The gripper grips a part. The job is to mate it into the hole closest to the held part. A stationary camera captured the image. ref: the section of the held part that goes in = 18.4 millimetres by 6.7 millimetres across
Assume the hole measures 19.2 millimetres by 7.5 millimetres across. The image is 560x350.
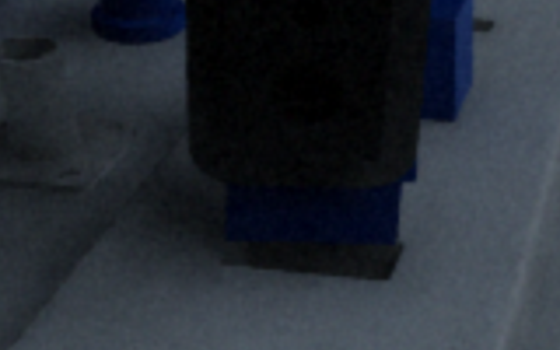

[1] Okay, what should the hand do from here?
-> Swing the part's top 5 deg to the left, pivoting on its lower end. Twist it 13 deg clockwise, as seen from its top. Then slide it straight in.
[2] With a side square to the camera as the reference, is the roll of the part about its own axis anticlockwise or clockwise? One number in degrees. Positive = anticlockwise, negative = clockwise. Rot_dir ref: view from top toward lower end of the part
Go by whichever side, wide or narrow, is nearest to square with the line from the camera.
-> -2
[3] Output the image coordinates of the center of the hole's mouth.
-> (313, 253)
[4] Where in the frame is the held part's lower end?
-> (314, 225)
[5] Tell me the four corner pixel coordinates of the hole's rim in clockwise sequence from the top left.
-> (241, 227), (403, 241), (388, 280), (218, 265)
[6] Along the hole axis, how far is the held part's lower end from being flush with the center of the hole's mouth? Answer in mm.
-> 3.9 mm
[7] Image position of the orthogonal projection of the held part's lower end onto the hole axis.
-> (311, 225)
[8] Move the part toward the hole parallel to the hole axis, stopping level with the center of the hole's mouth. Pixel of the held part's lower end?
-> (316, 252)
